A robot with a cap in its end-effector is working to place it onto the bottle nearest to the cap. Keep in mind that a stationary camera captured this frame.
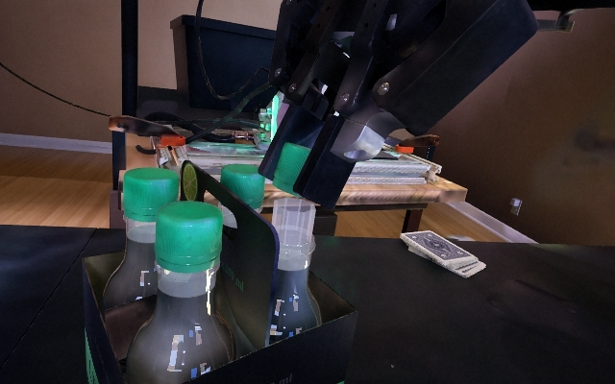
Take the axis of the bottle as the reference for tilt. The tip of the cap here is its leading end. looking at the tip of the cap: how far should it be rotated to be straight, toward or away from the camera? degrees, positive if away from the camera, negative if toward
+8°

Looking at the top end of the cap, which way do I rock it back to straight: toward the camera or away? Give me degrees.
Toward the camera, 8°

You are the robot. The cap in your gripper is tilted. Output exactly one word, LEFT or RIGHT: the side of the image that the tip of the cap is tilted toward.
LEFT
